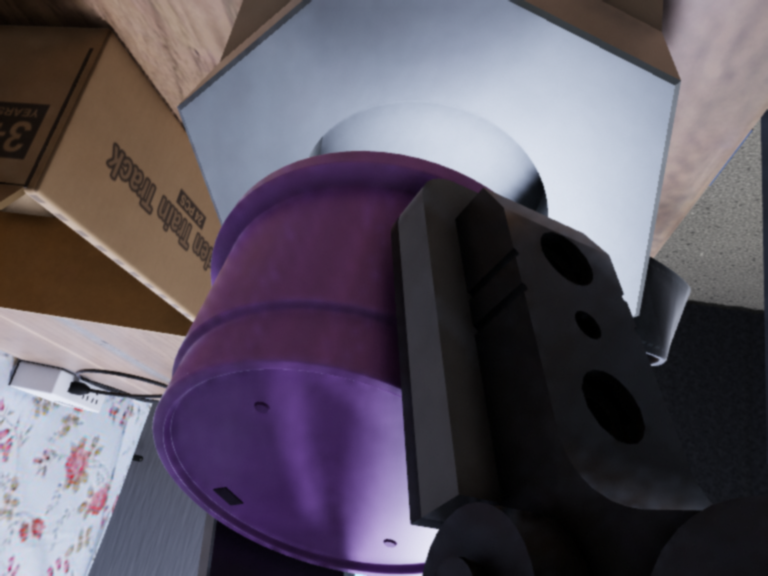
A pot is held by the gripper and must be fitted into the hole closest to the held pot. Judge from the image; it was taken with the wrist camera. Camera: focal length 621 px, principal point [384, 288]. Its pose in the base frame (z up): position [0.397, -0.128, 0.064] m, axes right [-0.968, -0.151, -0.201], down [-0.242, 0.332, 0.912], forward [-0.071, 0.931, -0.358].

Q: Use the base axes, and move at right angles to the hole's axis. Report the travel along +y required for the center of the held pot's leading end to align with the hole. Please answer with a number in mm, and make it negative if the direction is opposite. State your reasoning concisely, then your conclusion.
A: Move right ≈ 2.4 mm, along [-1.00, -0.08, 0.04]
Move to the far side ≈ 16.3 mm, along [-0.06, 0.90, 0.44]
y: 2.4 × -0.08 + 16.3 × 0.9 = 14.5 mm
Final answer: 14.5
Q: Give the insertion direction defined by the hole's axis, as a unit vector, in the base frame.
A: [-0.07, 0.43, -0.90]
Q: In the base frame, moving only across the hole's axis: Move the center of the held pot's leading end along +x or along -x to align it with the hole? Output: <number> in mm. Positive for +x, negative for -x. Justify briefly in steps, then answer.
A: Move right ≈ 2.4 mm, along [-1.00, -0.08, 0.04]
Move to the far side ≈ 16.3 mm, along [-0.06, 0.90, 0.44]
x: 2.4 × -1.0 + 16.3 × -0.06 = -3.4 mm
Final answer: -3.4
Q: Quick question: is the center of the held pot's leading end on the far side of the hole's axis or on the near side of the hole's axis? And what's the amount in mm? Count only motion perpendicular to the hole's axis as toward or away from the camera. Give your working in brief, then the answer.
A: Leading end at [384, 306], hole at [419, 217]
Gap along the axis ≈ 48.9 mm
Pushed straight in, it lands at [424, 158]
Its miss has a component of 59.2 px to the near side
Scale that way ≈ 3.63 px/mm
Offset = 59.2 / 3.63 = 16.3 mm
Final answer: near side, 16.3 mm
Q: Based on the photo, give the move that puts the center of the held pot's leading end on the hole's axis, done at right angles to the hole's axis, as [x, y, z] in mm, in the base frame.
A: [-3.3, 14.4, 7.2]
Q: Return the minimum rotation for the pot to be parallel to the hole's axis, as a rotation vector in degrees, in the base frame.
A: [0, -1, 0]
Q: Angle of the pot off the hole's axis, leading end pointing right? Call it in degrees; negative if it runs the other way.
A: 1
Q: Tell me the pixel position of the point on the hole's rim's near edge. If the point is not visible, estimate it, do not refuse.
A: [449, 104]
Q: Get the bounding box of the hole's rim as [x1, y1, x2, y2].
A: [299, 100, 548, 308]
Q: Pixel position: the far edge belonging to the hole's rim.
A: [396, 304]
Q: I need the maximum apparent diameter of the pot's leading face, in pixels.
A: 354 px
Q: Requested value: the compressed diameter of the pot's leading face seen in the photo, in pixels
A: 256 px
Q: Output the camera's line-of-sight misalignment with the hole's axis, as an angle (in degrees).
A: 36°
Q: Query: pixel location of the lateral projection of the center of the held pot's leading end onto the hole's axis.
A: [382, 370]
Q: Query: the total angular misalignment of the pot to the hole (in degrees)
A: 1°
